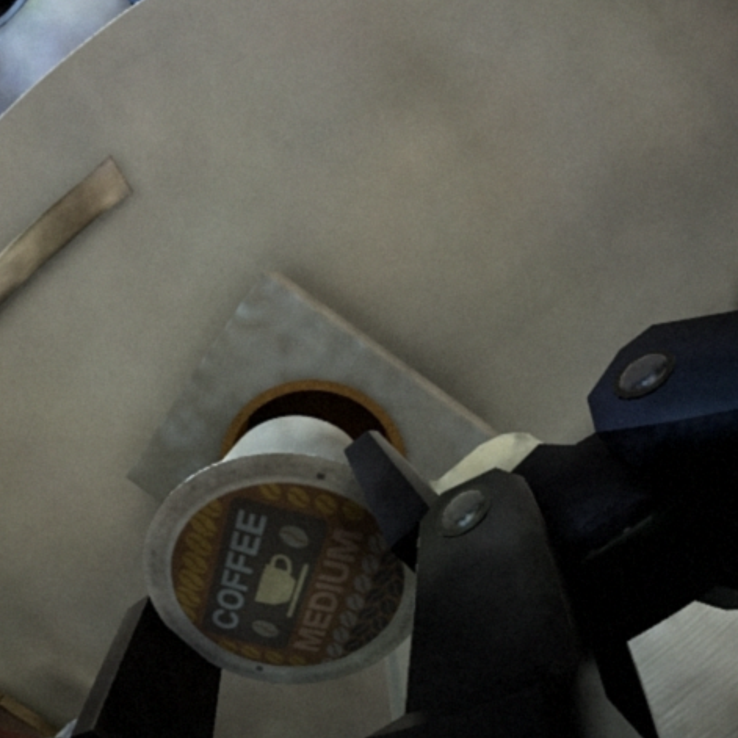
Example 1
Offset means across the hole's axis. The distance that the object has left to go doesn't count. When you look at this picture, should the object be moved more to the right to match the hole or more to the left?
right
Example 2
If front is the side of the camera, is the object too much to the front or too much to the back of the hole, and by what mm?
Too much to the back, 2.7 mm.
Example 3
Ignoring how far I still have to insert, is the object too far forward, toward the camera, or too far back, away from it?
It's too far back.
